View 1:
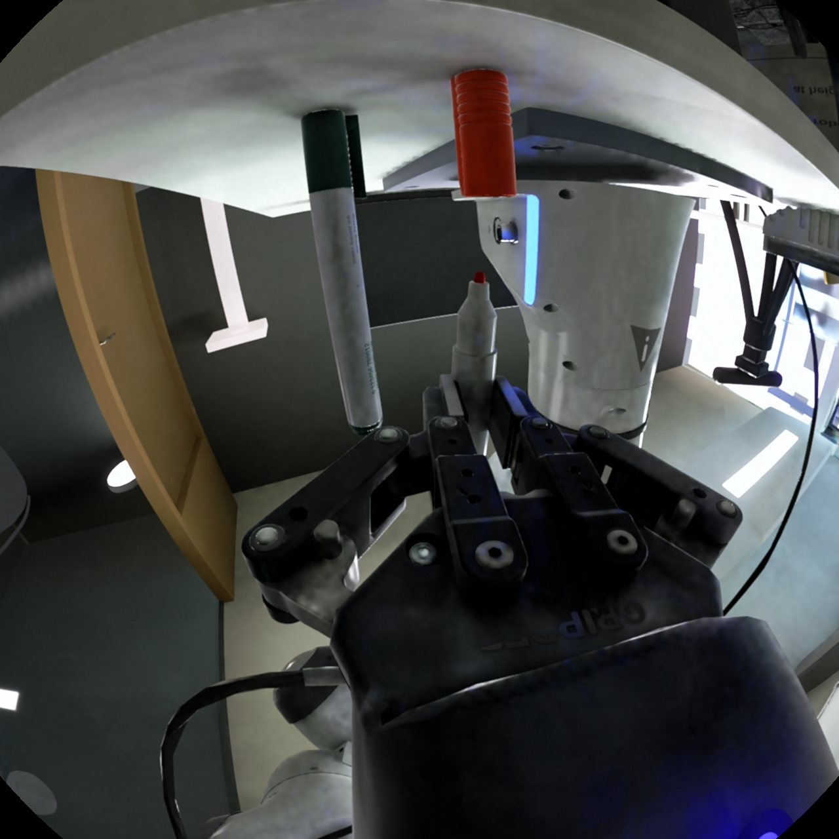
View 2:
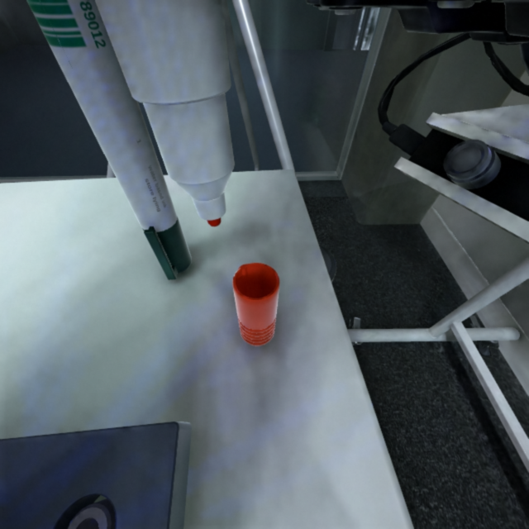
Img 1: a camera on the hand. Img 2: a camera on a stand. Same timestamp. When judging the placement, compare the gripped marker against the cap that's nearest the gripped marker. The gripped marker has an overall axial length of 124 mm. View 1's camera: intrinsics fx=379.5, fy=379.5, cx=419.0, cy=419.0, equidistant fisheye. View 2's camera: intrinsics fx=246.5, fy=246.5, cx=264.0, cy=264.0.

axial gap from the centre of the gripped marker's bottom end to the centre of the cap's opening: 27 mm
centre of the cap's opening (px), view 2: [256, 280]
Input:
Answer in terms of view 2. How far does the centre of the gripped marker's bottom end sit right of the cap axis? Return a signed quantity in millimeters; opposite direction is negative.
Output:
-10
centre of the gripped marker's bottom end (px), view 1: [479, 271]
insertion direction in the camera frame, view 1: [-0.10, -0.85, -0.52]
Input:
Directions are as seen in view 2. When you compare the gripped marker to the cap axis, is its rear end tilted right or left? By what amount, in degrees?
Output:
left, 3 degrees
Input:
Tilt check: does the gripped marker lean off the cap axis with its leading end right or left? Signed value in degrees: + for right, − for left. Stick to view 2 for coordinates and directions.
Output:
3
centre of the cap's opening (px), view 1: [490, 195]
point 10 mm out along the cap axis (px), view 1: [492, 225]
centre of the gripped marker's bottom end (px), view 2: [215, 224]
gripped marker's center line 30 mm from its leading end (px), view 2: [183, 90]
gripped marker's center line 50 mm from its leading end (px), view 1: [471, 393]
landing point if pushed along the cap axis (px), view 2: [226, 281]
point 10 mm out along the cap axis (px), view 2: [255, 263]
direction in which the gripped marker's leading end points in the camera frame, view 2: [0.04, 0.67, 0.74]
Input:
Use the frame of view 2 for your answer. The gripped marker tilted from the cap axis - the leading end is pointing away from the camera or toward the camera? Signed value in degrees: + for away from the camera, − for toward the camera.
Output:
-5
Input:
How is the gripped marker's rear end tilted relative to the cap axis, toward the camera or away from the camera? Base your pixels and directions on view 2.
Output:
away
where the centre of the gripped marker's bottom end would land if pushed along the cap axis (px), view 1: [474, 197]
